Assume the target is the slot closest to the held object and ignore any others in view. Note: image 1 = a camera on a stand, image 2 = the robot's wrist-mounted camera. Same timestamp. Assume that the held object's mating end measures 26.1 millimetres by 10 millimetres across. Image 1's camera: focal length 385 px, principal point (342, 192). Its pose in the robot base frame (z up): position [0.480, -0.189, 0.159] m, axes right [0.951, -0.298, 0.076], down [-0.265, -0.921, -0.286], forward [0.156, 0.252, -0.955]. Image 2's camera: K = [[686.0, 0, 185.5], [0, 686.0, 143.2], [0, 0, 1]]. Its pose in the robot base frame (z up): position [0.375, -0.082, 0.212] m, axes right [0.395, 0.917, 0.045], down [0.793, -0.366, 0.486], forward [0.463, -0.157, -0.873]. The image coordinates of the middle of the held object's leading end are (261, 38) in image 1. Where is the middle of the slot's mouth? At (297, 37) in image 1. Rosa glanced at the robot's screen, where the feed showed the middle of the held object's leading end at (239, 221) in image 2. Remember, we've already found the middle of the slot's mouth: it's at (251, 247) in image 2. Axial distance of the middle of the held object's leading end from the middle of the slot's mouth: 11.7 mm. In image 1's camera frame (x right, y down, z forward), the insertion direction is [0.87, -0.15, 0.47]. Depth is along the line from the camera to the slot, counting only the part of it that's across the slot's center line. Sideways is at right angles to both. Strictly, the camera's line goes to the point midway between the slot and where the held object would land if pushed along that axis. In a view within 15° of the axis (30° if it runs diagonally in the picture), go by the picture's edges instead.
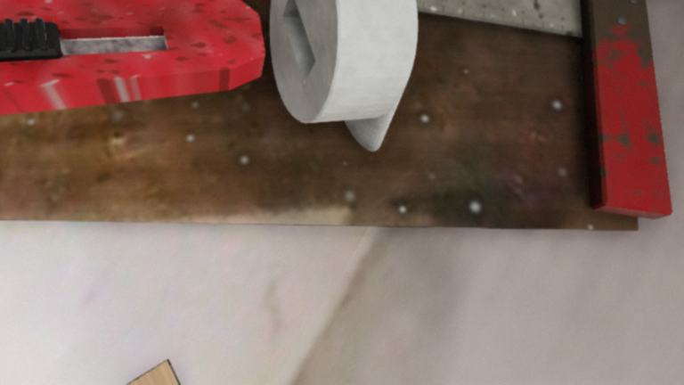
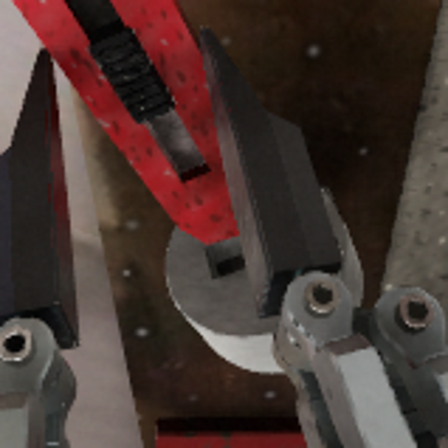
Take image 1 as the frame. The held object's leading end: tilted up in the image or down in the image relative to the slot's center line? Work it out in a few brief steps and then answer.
Leading end at (261, 38)
50 mm back along its center line: (75, 46)
If it were straight, that would be at (70, 32)
The difference has a component of 14.4 px down in the image
At about 4.25 px/mm, that's 14.4 / 4.25 = 3.4 mm
Its tail end leans asin(3.4 / 50) = 4° that way, so its leading end points up in the image
So: up

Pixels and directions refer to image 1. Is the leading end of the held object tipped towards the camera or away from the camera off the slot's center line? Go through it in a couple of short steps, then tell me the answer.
If it were straight, the held object would be seen about 72° from end-on
It's seen about 75° from end-on
Its tail end leans 75 - 72 = 3° away from the camera, so its leading end points towards the camera
So: towards
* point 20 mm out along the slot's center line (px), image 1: (236, 35)
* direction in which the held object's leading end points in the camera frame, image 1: [0.90, -0.20, 0.40]
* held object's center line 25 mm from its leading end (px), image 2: (207, 166)
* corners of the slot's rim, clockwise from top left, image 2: (204, 247), (290, 215), (302, 247), (212, 280)
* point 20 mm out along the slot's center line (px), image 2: (230, 212)
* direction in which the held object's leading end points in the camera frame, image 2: [0.39, 0.64, 0.67]
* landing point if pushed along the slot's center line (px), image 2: (251, 241)
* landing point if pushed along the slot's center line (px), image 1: (295, 40)

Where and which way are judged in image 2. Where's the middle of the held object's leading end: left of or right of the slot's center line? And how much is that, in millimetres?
0.9 mm right
